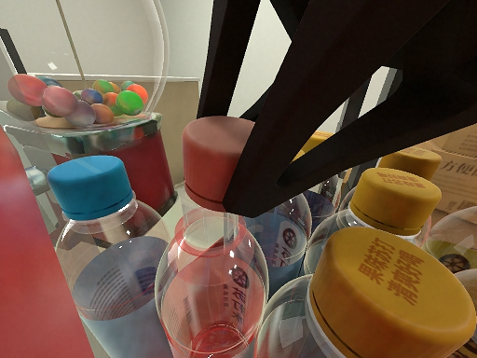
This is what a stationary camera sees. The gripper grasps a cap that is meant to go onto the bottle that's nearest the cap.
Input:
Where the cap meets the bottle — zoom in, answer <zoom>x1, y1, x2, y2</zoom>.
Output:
<zoom>150, 140, 320, 310</zoom>
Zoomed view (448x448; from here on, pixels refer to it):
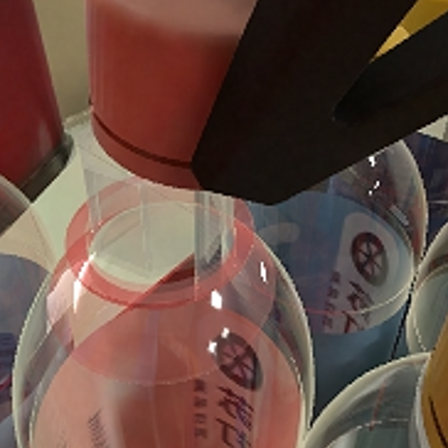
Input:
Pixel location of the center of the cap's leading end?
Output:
(199, 112)
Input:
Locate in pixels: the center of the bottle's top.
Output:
(156, 137)
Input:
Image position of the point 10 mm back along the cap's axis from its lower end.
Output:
(205, 52)
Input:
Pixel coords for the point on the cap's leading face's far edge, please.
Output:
(195, 56)
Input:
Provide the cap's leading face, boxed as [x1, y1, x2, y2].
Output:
[90, 56, 302, 190]
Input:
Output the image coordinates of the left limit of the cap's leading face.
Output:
(91, 109)
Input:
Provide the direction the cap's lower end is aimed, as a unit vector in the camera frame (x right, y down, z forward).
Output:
[-0.12, 0.79, 0.60]
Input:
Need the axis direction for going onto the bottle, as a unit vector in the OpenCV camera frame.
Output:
[-0.03, 0.88, 0.48]
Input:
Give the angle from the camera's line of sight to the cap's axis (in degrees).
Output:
51
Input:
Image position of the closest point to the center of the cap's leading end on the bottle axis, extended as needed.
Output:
(154, 101)
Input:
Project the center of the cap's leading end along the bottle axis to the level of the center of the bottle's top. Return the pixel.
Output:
(199, 148)
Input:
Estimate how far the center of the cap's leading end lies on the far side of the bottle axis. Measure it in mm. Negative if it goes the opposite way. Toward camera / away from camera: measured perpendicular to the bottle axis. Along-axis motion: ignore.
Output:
-4
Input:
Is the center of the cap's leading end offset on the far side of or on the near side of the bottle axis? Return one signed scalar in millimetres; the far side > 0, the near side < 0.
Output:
-4
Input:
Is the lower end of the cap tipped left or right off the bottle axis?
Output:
Left
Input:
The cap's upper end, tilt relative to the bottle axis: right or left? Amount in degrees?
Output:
4 deg right
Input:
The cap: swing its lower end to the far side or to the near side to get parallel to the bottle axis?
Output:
Near side
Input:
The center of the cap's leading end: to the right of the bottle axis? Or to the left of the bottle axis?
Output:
Right
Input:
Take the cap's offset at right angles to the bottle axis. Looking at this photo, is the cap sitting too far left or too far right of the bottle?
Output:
It's sitting too far right.
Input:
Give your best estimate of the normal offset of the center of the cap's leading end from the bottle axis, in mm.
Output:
7
